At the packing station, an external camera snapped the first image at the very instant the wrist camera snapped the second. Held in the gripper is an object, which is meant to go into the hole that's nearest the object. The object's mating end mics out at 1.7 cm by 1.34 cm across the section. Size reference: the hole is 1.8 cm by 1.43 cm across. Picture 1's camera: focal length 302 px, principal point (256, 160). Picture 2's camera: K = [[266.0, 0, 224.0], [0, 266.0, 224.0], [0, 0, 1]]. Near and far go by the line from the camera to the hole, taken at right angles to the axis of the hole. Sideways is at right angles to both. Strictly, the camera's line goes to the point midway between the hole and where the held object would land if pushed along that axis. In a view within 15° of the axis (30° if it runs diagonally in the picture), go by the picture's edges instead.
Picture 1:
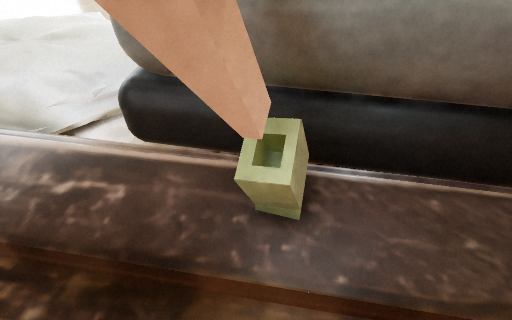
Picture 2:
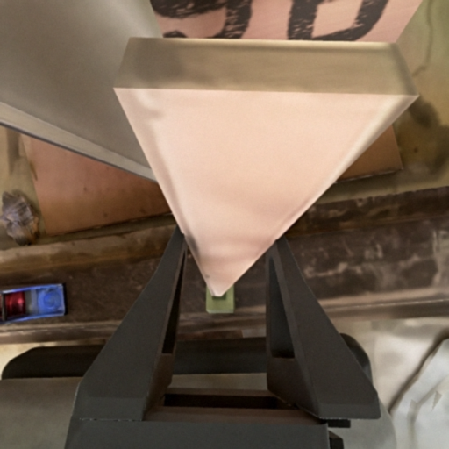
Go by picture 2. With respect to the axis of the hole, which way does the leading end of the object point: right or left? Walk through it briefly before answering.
Leading end at (217, 286)
50 mm back along its center line: (219, 272)
If it were straight, that would be at (213, 275)
The difference has a component of 5.7 px right
At about 1.3 px/mm, that's 5.7 / 1.3 = 4.4 mm
Its tail end leans asin(4.4 / 50) = 5° that way, so its leading end points left
Answer: Left
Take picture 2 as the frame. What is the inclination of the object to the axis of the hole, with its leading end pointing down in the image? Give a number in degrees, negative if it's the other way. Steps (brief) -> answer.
Leading end at (217, 286)
50 mm back along its center line: (219, 272)
If it were straight, that would be at (213, 275)
The difference has a component of 3.1 px up in the image
At about 1.29 px/mm, that's 3.1 / 1.29 = 2.4 mm
Its tail end leans asin(2.4 / 50) = 3° that way, so its leading end points down in the image
Answer: 3
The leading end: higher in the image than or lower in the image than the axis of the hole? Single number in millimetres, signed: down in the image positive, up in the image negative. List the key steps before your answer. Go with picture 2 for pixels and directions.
Leading end at (217, 286), hole at (219, 290)
Gap along the axis ≈ 27.2 mm
Pushed straight in, it lands at (218, 291)
Its miss has a component of 0.3 px down in the image
Scale that way ≈ 0.98 px/mm
Offset = 0.3 / 0.98 = 0.3 mm
Answer: 0.3
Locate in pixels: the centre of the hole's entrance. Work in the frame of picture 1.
(269, 149)
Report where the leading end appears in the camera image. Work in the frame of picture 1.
(257, 120)
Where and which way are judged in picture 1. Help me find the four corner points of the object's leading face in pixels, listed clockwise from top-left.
(252, 102), (271, 102), (262, 139), (242, 137)
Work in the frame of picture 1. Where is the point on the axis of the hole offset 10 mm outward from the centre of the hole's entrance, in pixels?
(264, 140)
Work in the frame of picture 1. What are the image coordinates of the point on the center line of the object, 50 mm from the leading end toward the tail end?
(195, 28)
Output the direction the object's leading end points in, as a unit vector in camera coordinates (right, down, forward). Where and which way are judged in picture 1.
[0.34, 0.38, 0.86]
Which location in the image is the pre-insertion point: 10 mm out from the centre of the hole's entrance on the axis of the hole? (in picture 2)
(218, 289)
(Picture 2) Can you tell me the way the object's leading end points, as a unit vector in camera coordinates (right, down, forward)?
[-0.07, 0.43, 0.90]
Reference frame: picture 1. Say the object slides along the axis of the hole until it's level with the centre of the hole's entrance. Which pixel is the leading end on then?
(270, 149)
